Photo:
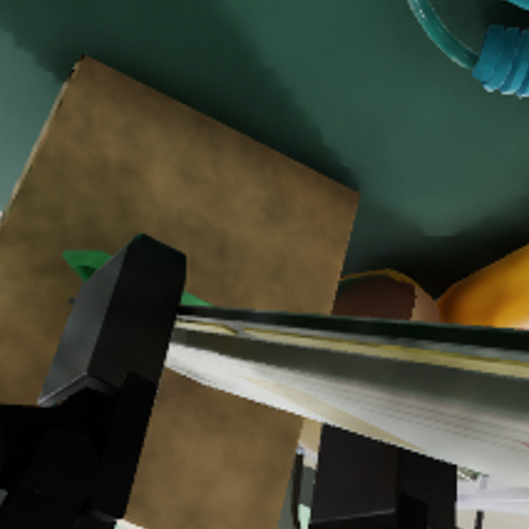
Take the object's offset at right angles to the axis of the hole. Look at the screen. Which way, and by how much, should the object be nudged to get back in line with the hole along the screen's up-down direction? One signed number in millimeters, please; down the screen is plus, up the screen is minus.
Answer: -7 mm
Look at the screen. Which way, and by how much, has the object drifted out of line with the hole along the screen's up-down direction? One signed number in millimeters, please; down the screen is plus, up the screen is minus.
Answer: +7 mm
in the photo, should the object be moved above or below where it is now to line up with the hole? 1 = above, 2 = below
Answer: 1
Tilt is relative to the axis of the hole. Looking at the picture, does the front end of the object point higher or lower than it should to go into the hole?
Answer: higher
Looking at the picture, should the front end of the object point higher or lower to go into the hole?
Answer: lower
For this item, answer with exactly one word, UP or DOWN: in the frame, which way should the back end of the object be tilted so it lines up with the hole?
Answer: UP
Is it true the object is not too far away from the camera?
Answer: Yes
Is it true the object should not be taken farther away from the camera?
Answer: No
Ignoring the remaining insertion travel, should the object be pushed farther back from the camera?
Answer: Yes.
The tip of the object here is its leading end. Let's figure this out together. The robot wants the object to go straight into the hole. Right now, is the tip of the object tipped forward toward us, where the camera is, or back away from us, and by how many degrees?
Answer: Back away from us, 6 degrees.
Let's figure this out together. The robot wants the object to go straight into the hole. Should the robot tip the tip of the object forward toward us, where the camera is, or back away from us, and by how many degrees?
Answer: Forward toward us, 6 degrees.
